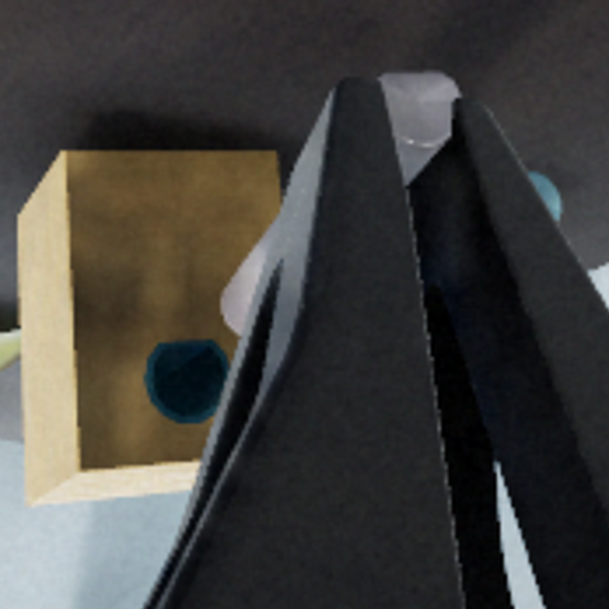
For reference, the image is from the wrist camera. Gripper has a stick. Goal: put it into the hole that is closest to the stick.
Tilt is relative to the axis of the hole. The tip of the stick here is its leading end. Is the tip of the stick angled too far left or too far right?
Too far right
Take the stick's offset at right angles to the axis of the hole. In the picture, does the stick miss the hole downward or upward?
It misses upward in the picture.
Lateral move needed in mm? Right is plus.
-3.0 mm
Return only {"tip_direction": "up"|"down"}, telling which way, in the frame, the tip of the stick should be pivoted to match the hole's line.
{"tip_direction": "up"}
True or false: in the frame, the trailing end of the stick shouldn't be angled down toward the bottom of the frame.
False
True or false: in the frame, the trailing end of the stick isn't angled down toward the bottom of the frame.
True
